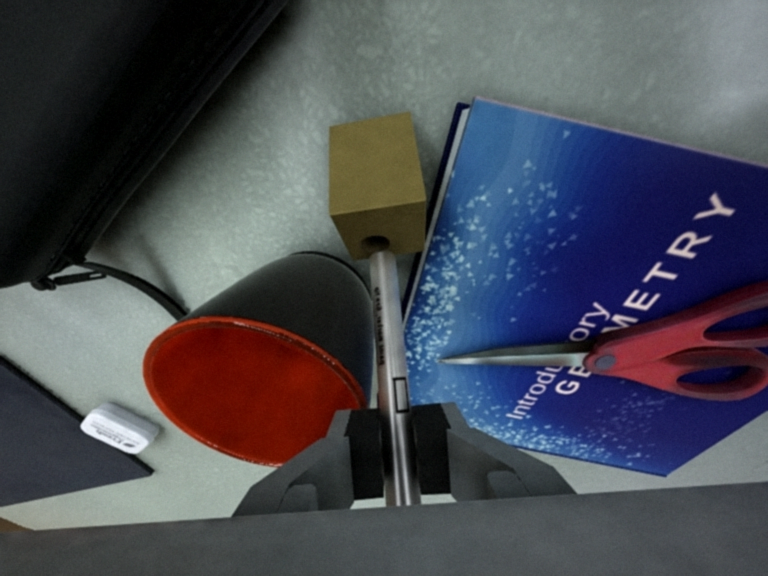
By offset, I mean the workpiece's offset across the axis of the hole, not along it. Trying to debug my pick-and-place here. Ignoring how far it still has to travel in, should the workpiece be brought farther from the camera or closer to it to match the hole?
Closer
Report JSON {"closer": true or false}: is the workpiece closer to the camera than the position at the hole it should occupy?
{"closer": false}
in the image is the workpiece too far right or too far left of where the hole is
too far right
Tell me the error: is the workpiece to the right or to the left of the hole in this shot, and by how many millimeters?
To the right, 2.6 millimeters
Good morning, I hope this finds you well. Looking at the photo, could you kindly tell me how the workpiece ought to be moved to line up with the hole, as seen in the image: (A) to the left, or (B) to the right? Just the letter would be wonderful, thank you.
A
